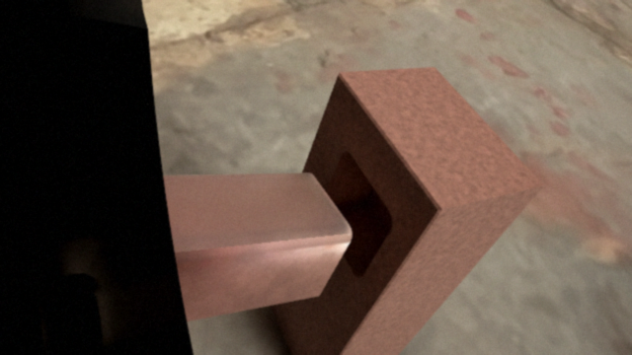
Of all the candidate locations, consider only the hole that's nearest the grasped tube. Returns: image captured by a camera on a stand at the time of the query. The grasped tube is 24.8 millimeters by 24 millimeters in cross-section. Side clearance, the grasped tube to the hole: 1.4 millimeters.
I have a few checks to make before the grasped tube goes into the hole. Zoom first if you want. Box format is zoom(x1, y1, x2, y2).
zoom(140, 20, 460, 340)
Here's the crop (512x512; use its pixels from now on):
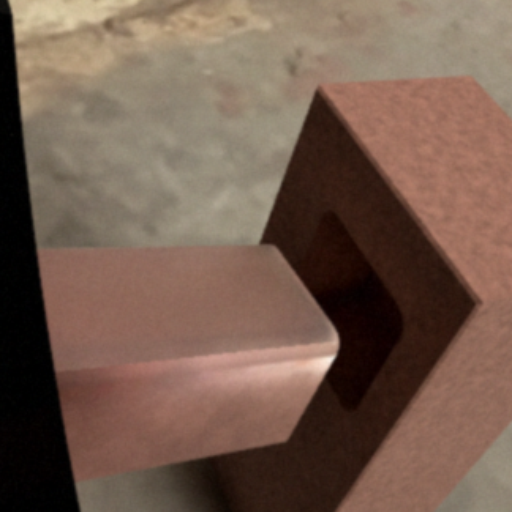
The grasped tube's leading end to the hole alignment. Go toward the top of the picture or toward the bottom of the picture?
up
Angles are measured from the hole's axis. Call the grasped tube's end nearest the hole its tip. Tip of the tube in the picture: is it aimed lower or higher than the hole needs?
lower
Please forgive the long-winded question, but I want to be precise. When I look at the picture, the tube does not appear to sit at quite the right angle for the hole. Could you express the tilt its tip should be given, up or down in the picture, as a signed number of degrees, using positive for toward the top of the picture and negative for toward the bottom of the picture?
+6°
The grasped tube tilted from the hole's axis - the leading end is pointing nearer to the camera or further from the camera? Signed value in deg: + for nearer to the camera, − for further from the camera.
-8
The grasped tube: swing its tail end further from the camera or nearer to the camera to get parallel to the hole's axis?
further
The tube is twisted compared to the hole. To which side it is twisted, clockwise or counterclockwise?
Counterclockwise
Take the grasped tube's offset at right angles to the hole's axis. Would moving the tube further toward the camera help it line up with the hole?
No
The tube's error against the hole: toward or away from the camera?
Toward
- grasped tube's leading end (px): (276, 342)
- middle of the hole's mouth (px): (339, 312)
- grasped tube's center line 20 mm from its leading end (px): (166, 354)
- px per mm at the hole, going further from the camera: 3.1
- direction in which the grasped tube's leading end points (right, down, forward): [0.81, -0.02, 0.59]
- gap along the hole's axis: 14.1 mm
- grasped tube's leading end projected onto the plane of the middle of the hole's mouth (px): (348, 326)
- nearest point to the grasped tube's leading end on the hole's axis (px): (267, 327)
